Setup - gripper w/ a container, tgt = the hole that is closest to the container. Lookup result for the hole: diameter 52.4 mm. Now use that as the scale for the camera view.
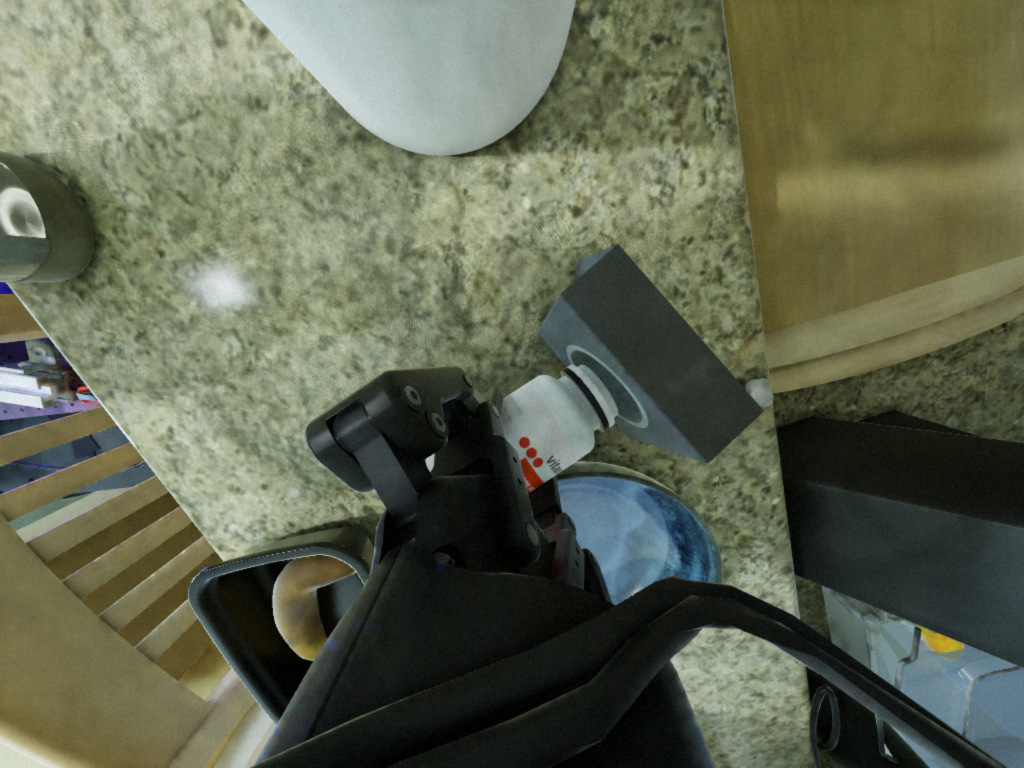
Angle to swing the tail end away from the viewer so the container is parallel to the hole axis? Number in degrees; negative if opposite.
-1
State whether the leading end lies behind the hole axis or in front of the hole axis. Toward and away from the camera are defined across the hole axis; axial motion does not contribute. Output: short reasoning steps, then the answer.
Leading end at (598, 390), hole at (604, 386)
Gap along the axis ≈ 2.9 mm
Pushed straight in, it lands at (602, 386)
Its miss has a component of 1.5 px away from the viewer
Scale that way ≈ 0.47 px/mm
Offset = 1.5 / 0.47 = 3.2 mm
So: Behind
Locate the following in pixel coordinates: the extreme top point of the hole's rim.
(571, 352)
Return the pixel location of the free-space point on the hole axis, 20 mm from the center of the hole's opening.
(577, 410)
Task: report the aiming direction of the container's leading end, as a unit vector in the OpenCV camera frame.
[0.83, -0.55, 0.02]
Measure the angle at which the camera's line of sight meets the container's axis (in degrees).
77
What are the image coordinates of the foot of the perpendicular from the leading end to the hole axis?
(600, 390)
